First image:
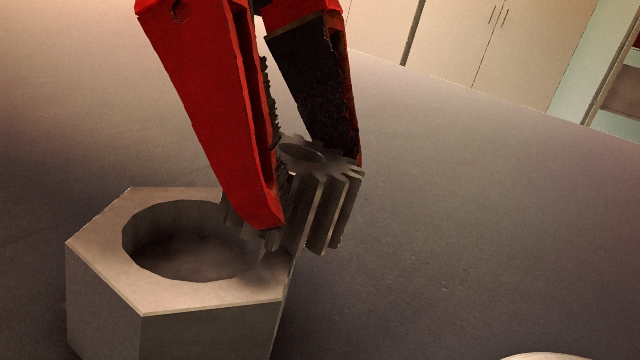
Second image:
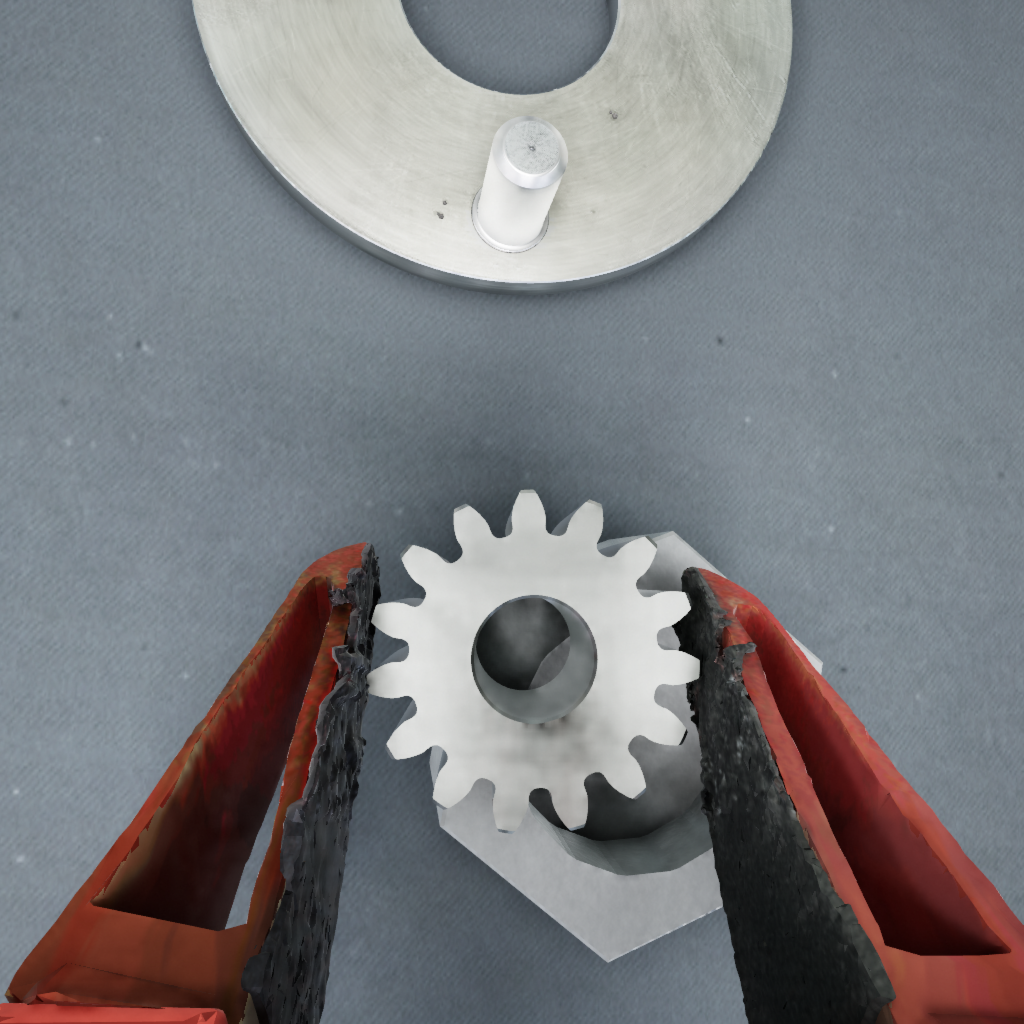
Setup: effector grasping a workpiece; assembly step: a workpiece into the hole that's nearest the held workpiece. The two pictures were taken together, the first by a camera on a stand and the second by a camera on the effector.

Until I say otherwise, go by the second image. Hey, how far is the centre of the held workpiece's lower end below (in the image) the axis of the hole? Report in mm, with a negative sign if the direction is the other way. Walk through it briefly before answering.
Leading end at (523, 641), hole at (642, 740)
Gap along the axis ≈ 4.2 mm
Pushed straight in, it lands at (518, 639)
Its miss has a component of 105.1 px toward the top of the picture
Scale that way ≈ 6.09 px/mm
Offset = 105.1 / 6.09 = 17.3 mm
So: -17.3

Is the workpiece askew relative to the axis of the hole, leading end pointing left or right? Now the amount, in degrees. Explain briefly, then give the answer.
Leading end at (523, 641)
20 mm back along its center line: (531, 654)
If it were straight, that would be at (549, 656)
The difference has a component of 17.4 px left
At about 7.43 px/mm, that's 17.4 / 7.43 = 2.3 mm
Its rear end leans asin(2.3 / 20) = 7° that way, so its leading end points right
So: right, 7 degrees

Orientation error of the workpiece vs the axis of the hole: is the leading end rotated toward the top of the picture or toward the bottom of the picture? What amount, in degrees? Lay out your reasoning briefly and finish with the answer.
Leading end at (523, 641)
20 mm back along its center line: (531, 654)
If it were straight, that would be at (549, 656)
The difference has a component of 2.7 px toward the top of the picture
At about 7.67 px/mm, that's 2.7 / 7.67 = 0.4 mm
Its rear end leans asin(0.4 / 20) = 1° that way, so its leading end points toward the bottom of the picture
So: down, 1 degree

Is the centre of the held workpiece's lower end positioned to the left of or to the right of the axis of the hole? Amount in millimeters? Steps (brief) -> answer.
Leading end at (523, 641), hole at (642, 740)
Gap along the axis ≈ 4.2 mm
Pushed straight in, it lands at (518, 639)
Its miss has a component of 123.2 px left
Scale that way ≈ 5.82 px/mm
Offset = 123.2 / 5.82 = 21.2 mm
So: left, 21.2 mm
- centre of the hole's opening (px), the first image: (197, 235)
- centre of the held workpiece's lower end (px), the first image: (281, 221)
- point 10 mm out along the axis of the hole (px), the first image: (200, 208)
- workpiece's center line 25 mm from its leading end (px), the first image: (301, 153)
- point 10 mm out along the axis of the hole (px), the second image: (664, 756)
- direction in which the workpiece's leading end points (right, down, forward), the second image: [-0.04, 0.10, 0.99]
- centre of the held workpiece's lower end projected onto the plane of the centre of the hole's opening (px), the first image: (278, 231)
